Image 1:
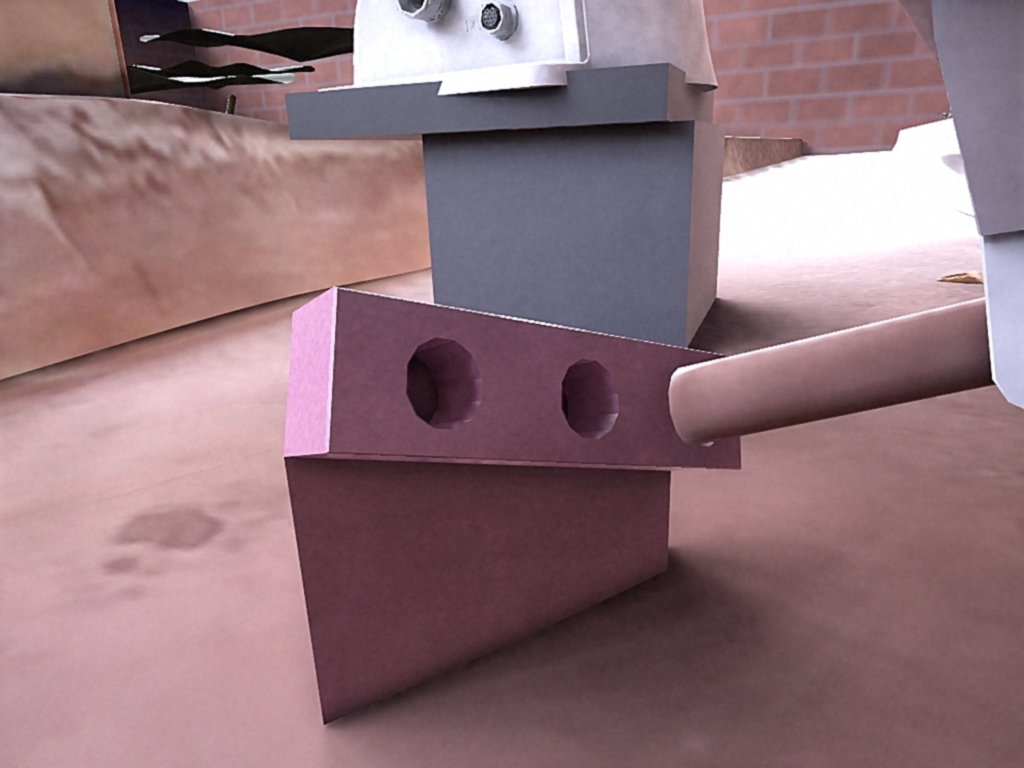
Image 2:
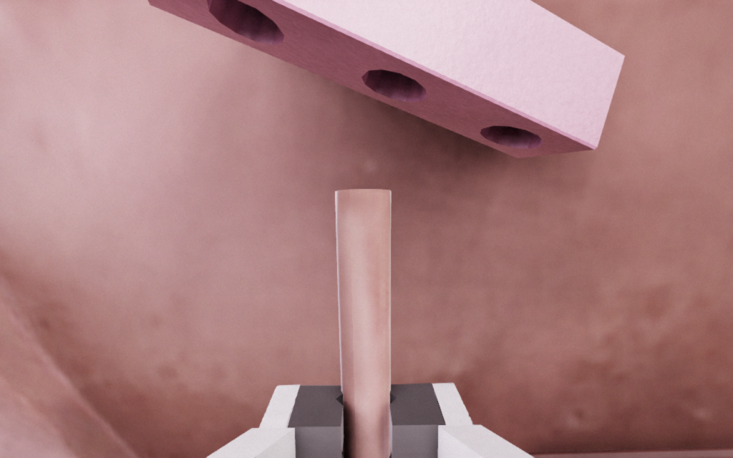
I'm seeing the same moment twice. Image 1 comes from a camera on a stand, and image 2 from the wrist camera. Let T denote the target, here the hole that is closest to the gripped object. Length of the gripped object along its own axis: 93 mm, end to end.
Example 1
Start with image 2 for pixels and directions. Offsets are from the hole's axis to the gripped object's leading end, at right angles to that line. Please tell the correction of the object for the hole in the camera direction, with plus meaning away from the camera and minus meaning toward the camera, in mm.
-3.3 mm
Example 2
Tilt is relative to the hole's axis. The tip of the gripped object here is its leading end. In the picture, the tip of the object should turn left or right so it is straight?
right
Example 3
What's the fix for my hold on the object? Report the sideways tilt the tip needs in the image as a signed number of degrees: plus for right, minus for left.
17.4°
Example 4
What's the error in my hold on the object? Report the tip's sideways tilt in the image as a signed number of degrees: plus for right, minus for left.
-17.4°
